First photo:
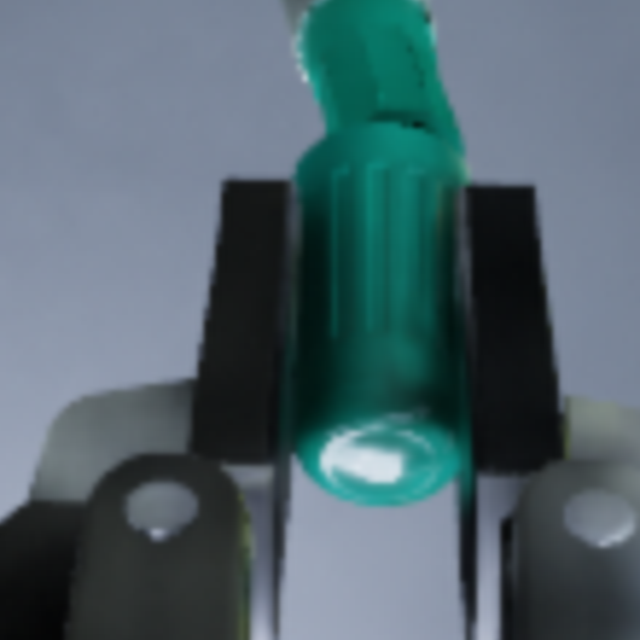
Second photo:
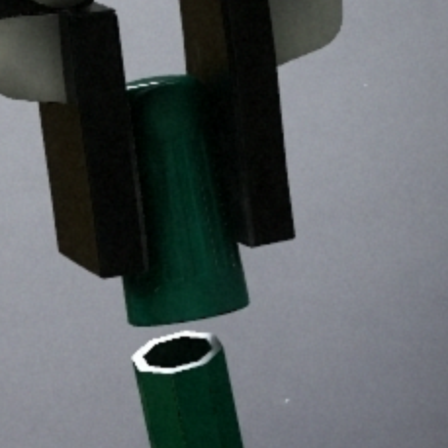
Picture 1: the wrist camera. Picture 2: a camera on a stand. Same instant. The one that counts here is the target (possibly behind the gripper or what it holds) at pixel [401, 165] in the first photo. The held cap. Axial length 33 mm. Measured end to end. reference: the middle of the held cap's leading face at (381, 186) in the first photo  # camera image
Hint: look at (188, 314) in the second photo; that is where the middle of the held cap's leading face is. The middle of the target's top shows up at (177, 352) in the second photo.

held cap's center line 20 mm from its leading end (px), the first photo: (382, 344)
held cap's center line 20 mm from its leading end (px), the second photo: (165, 173)
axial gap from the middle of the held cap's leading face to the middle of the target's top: 5 mm
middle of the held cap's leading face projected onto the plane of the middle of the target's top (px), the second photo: (195, 347)
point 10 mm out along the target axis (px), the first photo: (415, 212)
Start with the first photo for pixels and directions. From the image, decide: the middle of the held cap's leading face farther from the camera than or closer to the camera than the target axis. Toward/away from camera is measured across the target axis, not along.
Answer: closer
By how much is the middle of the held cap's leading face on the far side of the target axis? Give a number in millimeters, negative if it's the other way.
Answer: -1
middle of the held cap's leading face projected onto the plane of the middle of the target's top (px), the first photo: (375, 163)
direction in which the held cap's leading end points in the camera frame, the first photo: [0.06, -0.59, 0.80]
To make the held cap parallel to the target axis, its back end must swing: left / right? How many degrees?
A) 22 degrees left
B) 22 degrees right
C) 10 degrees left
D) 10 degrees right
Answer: D
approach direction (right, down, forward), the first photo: [-0.05, -0.34, 0.94]
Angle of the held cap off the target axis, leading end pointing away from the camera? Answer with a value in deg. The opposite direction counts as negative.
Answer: -14
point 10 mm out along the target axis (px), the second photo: (164, 287)
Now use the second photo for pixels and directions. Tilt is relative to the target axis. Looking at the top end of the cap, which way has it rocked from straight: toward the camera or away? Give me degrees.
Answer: Away from the camera, 17°
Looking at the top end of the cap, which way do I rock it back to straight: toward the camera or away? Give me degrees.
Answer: Toward the camera, 17°
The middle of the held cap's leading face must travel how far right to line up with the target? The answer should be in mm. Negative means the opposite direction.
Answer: -3
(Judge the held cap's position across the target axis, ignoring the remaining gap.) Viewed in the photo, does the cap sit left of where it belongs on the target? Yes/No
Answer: No
